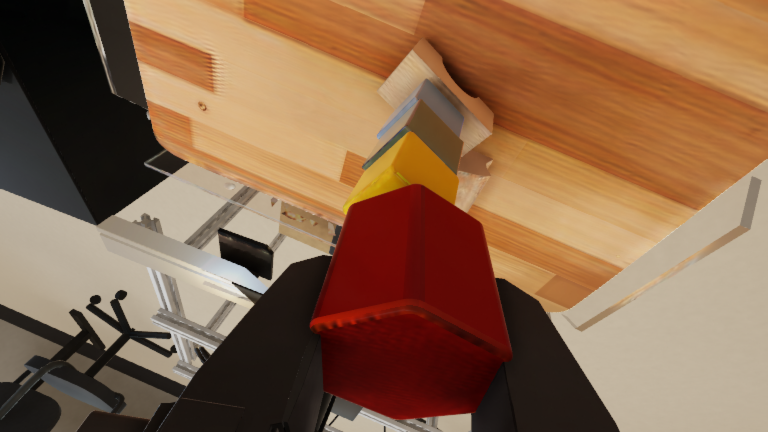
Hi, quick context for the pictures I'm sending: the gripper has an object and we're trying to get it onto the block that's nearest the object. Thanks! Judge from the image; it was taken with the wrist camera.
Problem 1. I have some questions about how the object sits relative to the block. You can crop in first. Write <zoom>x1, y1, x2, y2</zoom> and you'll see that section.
<zoom>190, 42, 580, 432</zoom>
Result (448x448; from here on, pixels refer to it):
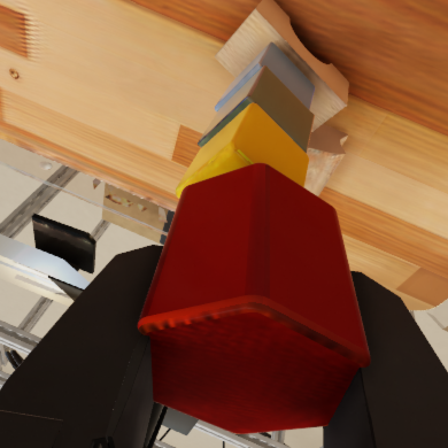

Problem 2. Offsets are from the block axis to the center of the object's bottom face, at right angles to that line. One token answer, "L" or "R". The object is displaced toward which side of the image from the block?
R

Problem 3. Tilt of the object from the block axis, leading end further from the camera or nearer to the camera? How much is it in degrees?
further, 7°

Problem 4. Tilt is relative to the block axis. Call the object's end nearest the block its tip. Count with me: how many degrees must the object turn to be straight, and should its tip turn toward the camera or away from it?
7 degrees, toward the camera.

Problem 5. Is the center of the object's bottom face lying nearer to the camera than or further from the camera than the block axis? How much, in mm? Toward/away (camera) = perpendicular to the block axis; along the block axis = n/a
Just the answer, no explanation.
nearer, 8 mm

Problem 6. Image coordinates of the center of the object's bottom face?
[253, 230]

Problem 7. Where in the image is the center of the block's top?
[233, 202]

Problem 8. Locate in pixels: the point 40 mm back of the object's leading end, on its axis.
[244, 378]

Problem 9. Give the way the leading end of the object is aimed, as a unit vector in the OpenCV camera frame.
[0.10, -0.58, 0.81]

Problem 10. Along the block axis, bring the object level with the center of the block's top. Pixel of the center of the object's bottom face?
[265, 191]

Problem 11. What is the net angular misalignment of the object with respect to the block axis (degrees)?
11°
